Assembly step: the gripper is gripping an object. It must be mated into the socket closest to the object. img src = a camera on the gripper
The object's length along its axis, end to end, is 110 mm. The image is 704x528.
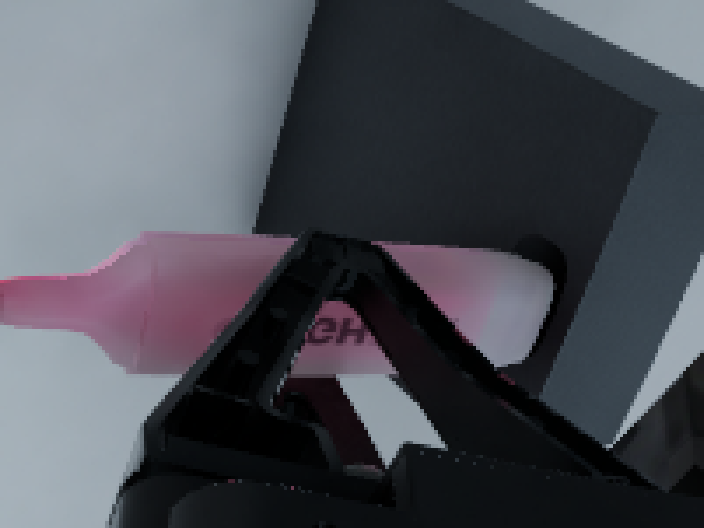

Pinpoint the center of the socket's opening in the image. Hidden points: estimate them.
(526,298)
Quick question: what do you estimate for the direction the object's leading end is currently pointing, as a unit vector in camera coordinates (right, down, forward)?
[0.84, 0.07, 0.53]
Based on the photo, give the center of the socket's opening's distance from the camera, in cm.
20.5 cm
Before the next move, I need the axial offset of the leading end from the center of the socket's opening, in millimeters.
2
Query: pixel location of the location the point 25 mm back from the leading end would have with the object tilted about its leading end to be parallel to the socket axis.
(439,328)
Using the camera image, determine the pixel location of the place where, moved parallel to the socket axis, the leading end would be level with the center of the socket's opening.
(536,311)
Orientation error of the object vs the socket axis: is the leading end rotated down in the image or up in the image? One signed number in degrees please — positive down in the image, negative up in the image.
8
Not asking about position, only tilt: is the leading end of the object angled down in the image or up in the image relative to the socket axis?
down
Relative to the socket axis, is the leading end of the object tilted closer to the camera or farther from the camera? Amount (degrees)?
8 degrees closer
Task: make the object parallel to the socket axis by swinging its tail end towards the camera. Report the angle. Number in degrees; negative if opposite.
8
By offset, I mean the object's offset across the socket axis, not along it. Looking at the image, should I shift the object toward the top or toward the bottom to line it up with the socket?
Shift it toward the top of the image.
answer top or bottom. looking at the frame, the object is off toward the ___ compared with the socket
bottom
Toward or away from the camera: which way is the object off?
Toward the camera
